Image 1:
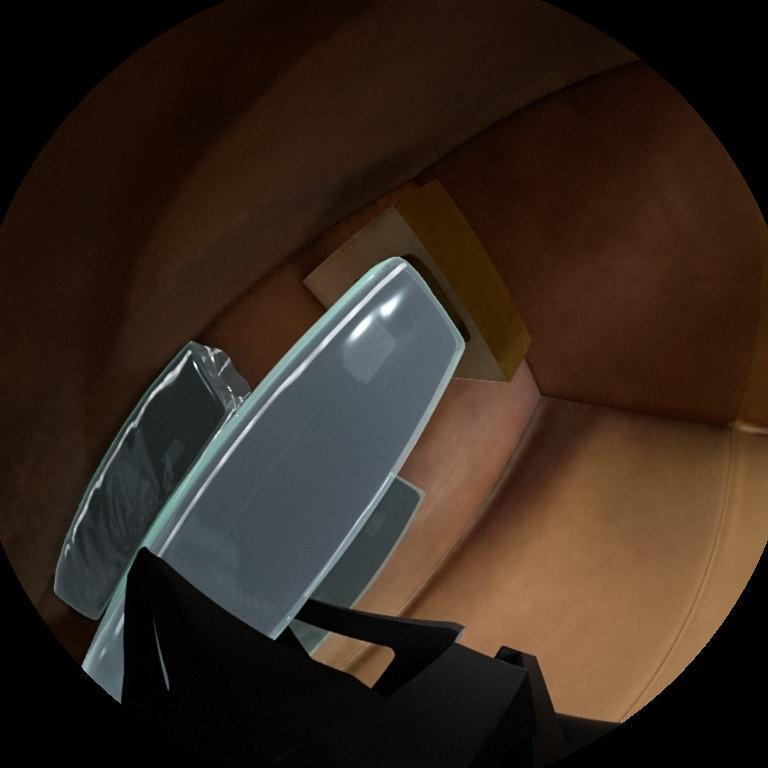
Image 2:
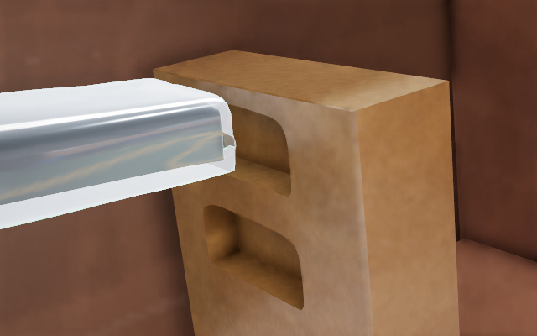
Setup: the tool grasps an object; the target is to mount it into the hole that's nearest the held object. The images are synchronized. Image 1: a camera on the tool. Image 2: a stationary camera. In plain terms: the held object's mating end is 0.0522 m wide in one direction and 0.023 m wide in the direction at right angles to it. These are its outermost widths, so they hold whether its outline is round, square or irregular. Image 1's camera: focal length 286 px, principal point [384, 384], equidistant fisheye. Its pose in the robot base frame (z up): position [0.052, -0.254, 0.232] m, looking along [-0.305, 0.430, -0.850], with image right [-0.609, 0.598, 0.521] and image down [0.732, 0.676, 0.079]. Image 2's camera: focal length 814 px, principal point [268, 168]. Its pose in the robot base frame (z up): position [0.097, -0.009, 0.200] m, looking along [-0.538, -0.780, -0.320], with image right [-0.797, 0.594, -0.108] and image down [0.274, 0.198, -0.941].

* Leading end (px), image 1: [423, 308]
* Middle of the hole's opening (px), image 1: [431, 302]
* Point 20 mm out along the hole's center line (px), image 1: [407, 329]
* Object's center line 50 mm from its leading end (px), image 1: [351, 400]
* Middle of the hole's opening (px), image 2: [235, 142]
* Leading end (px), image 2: [184, 120]
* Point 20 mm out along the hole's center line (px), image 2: [179, 160]
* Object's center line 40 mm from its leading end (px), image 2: [57, 147]
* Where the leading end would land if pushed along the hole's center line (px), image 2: [222, 109]
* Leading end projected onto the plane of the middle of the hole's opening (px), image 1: [439, 290]
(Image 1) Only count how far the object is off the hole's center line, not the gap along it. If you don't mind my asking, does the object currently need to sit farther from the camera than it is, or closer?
farther
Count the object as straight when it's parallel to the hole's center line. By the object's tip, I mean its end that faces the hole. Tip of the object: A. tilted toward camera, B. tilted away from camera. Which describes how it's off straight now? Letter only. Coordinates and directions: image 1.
B
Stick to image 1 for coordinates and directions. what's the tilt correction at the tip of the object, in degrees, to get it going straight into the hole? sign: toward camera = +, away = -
+3°
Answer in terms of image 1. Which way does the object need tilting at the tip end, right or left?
Right
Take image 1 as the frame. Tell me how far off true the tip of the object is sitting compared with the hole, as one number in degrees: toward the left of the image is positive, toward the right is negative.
3°
